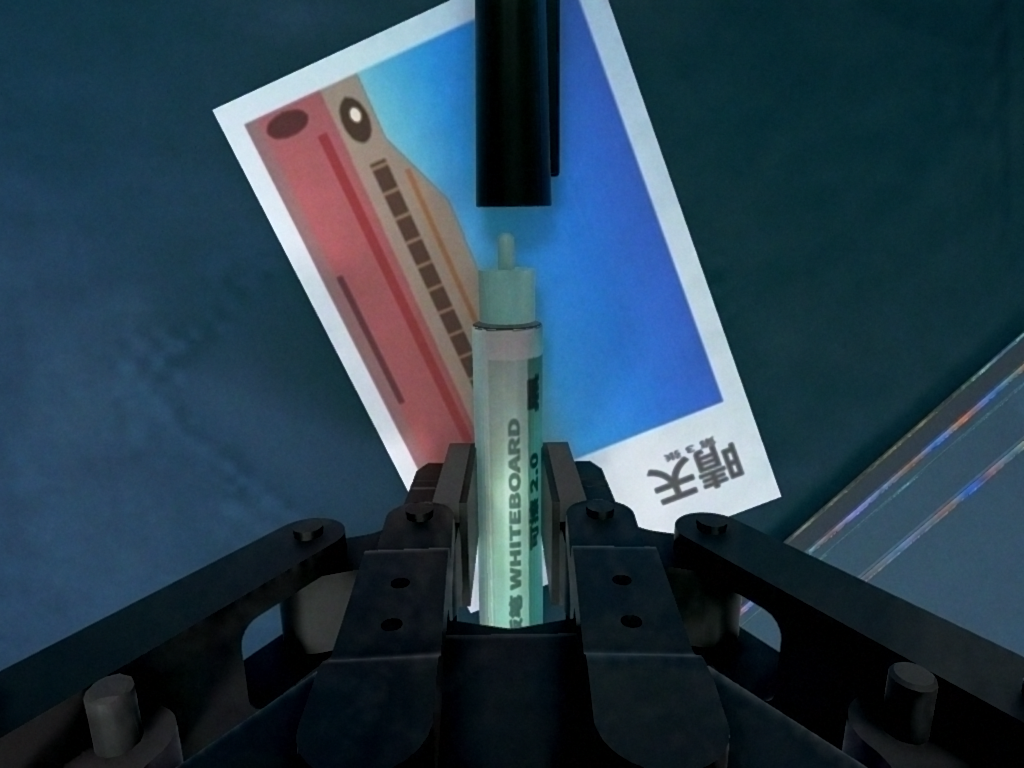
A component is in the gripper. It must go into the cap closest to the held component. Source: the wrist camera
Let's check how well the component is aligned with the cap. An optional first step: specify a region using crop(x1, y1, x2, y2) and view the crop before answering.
crop(350, 140, 630, 420)
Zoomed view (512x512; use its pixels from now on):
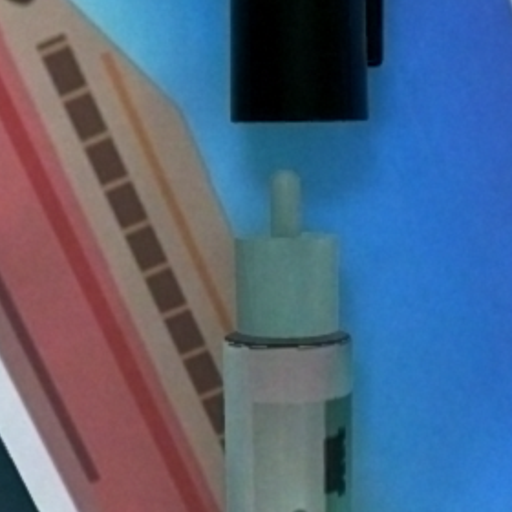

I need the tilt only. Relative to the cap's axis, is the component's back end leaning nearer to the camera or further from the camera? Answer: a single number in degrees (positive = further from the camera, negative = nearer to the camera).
-1
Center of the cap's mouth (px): x=299, y=122
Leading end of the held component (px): x=285, y=169
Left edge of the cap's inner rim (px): x=240, y=123
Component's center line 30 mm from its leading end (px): x=288, y=415
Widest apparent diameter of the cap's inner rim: 118 px
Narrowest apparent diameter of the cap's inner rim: 0 px
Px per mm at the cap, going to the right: 8.5
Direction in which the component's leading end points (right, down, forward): [-0.01, -0.97, -0.25]
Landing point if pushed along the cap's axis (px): x=284, y=122
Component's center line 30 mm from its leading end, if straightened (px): x=290, y=415
